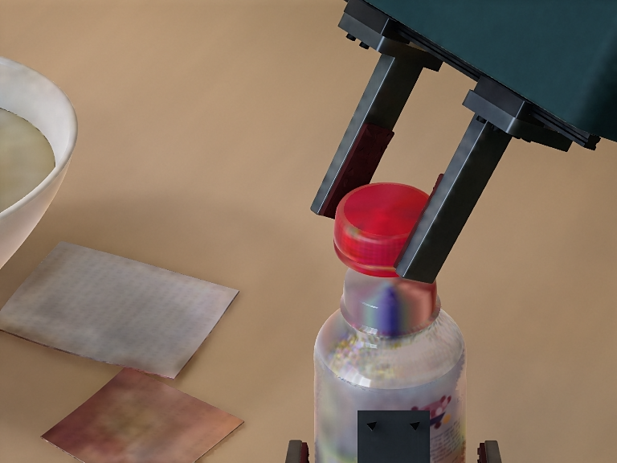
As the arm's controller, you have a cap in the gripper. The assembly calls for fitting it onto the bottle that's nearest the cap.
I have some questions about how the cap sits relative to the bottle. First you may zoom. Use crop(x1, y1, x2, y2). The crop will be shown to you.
crop(310, 180, 470, 340)
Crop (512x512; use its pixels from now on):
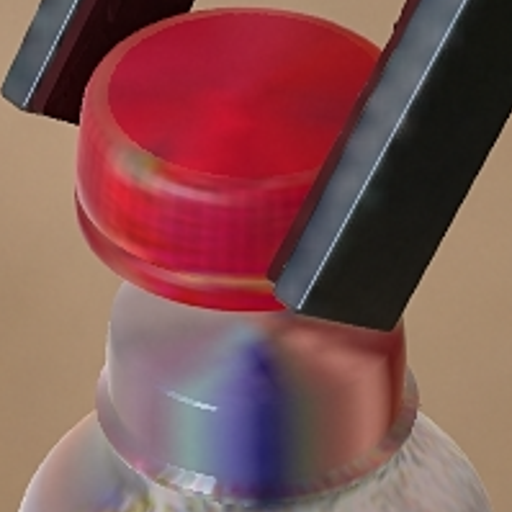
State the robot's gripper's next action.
Move the cap 1.2 mm right and 0.9 mm away from the camera. Then push it straight on.
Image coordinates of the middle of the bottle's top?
[256, 315]
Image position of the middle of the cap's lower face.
[246, 209]
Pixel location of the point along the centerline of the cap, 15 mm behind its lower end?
[248, 108]
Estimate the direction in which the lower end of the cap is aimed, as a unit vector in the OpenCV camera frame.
[0.01, 0.80, 0.59]
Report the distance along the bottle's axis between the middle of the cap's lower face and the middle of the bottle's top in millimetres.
16.5 mm
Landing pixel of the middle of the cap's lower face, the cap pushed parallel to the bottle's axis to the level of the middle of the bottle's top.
[246, 319]
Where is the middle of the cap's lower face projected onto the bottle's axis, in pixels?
[256, 205]
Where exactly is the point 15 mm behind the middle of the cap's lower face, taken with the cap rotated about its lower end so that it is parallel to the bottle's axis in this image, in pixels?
[246, 107]
